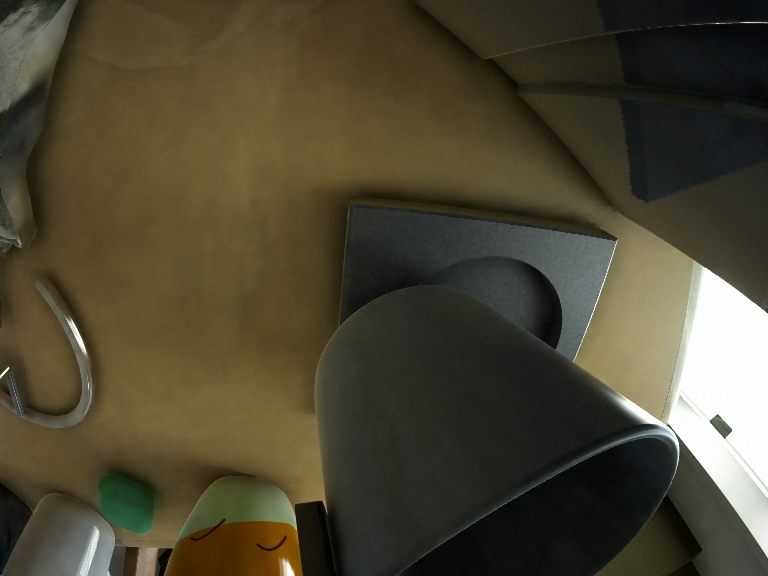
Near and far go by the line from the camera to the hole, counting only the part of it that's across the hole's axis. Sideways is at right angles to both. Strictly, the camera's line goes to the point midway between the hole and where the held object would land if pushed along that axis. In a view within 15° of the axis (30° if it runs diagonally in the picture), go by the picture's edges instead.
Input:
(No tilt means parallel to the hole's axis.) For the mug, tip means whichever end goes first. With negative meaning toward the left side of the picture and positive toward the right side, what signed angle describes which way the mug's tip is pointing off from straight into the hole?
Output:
-10°
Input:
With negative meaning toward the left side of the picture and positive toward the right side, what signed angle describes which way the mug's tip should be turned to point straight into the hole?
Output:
+10°
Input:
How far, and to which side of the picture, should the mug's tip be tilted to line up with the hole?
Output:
10° to the right
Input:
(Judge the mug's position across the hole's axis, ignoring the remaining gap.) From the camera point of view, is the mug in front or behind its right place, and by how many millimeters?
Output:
In front, 13.3 mm
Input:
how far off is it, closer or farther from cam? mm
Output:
closer, 13.3 mm
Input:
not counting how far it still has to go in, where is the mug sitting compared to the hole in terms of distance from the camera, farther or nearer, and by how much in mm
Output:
nearer, 13.3 mm
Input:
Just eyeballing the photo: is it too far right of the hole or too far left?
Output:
It's too far left.
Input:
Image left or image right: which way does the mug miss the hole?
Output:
Image left
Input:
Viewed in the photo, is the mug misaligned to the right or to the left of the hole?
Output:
Left
